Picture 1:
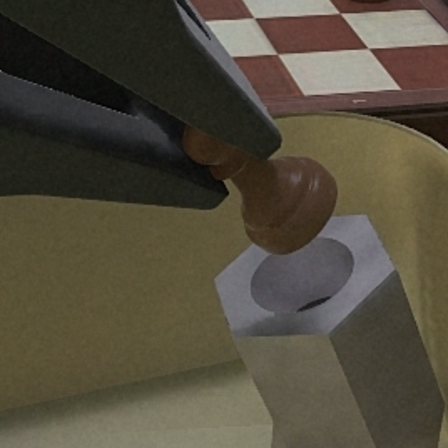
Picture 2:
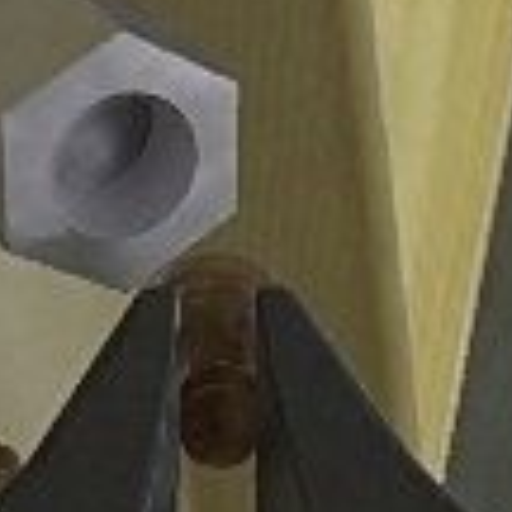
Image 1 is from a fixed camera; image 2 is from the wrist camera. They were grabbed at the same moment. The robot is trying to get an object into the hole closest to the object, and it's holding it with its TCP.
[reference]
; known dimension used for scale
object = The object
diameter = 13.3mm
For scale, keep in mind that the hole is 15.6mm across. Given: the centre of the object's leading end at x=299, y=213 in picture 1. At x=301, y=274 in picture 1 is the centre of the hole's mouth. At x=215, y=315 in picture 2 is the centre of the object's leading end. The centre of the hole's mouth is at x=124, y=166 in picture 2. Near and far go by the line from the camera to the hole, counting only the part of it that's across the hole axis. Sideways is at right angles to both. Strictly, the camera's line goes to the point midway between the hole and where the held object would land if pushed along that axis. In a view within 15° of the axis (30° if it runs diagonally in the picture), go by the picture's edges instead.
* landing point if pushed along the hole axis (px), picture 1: x=335, y=302
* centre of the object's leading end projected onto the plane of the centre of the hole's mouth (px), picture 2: x=151, y=240
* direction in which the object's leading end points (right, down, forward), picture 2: [0.01, -0.33, 0.94]

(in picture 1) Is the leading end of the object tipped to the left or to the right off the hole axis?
right
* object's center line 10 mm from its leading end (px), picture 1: x=247, y=171

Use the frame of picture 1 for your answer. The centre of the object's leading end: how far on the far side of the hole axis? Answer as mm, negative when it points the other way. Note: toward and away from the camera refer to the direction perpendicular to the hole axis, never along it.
-8.5

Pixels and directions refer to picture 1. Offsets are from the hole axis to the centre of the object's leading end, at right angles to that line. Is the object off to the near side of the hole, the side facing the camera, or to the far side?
near
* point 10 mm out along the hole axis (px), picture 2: x=161, y=206
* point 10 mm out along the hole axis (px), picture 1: x=279, y=222
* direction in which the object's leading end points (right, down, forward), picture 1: [0.67, 0.48, 0.57]
